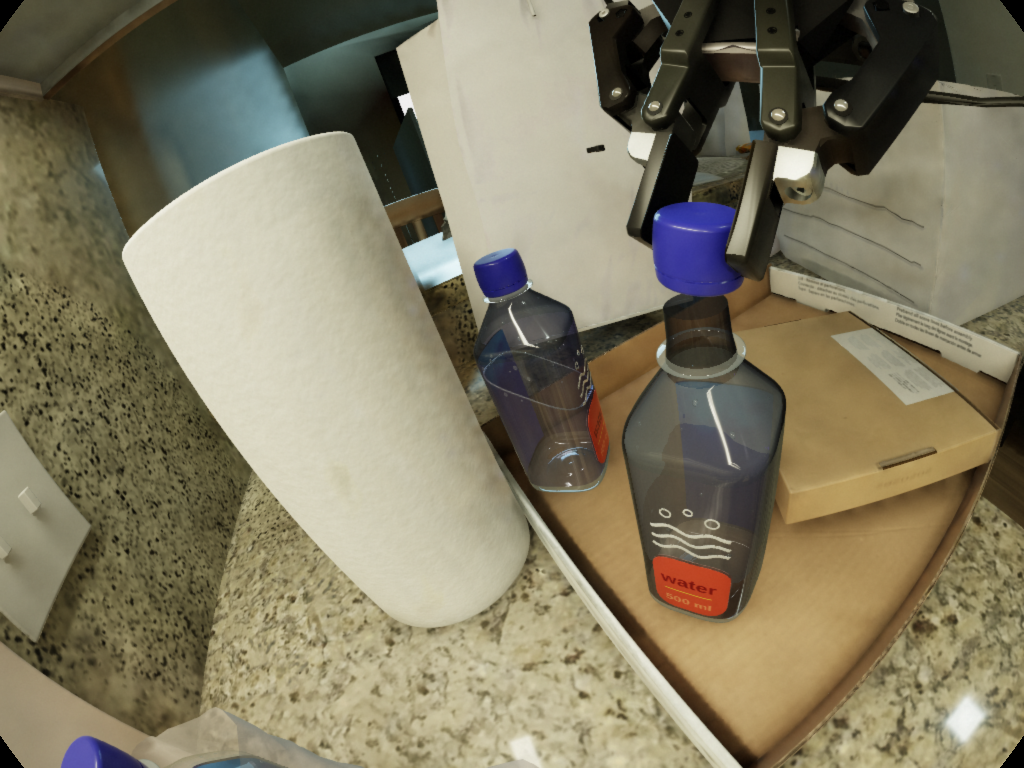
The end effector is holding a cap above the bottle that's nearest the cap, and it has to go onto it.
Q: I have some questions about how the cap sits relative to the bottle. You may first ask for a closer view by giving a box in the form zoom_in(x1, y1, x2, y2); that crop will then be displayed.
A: zoom_in(650, 180, 810, 340)
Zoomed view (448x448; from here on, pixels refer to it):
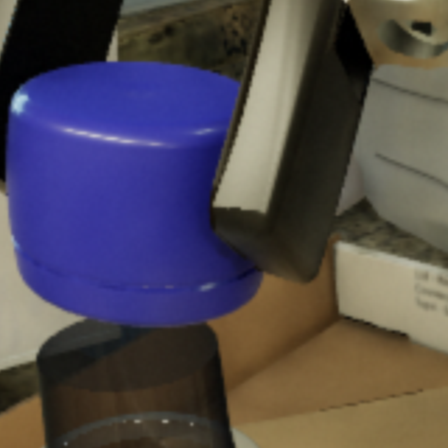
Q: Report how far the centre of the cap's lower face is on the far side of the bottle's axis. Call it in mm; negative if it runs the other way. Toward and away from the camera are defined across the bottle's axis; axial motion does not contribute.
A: -1.0
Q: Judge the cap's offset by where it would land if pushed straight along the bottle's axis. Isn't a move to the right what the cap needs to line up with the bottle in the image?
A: No
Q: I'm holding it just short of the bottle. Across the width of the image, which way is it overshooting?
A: To the right.
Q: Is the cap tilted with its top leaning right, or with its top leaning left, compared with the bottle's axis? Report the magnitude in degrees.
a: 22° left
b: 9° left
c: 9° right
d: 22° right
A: c
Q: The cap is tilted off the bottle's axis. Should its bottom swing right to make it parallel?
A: yes
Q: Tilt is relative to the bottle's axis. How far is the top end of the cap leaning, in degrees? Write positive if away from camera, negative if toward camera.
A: -3°
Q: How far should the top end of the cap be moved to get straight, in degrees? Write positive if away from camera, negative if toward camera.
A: +3°
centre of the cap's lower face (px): (139, 272)
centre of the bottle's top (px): (126, 347)
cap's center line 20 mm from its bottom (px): (139, 106)
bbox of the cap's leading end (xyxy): [16, 223, 262, 330]
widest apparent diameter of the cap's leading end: 246 px
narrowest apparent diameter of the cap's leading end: 105 px
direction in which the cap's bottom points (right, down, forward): [0.19, 0.78, 0.60]
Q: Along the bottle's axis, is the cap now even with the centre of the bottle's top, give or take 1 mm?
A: no
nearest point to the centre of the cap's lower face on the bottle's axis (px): (115, 271)
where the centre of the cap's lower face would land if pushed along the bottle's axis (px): (150, 348)
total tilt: 9°
